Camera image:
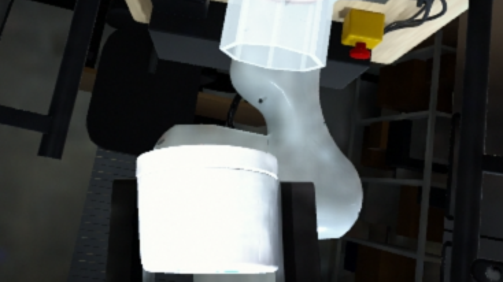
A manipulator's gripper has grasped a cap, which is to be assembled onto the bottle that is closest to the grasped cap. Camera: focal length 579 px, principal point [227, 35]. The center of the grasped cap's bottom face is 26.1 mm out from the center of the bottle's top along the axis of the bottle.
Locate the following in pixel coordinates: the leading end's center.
[207, 160]

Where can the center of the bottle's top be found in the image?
[272, 57]

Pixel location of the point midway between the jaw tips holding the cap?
[214, 192]

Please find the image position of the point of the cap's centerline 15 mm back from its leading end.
[206, 230]

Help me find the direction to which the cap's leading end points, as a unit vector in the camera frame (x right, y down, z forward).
[0.00, -0.91, 0.41]

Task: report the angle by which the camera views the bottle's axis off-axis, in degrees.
76

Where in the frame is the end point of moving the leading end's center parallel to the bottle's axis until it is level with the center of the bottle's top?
[227, 48]

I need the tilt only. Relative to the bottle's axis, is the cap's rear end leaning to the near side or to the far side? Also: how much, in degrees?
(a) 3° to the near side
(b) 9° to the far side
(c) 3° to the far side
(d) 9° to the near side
d

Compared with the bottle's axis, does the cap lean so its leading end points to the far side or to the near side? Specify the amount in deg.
9° to the far side

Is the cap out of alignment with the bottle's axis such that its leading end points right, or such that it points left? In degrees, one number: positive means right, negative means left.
-10

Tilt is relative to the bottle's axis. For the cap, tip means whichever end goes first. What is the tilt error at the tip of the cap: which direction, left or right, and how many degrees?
Left, 10°

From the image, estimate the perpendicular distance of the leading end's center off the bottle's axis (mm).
11.0
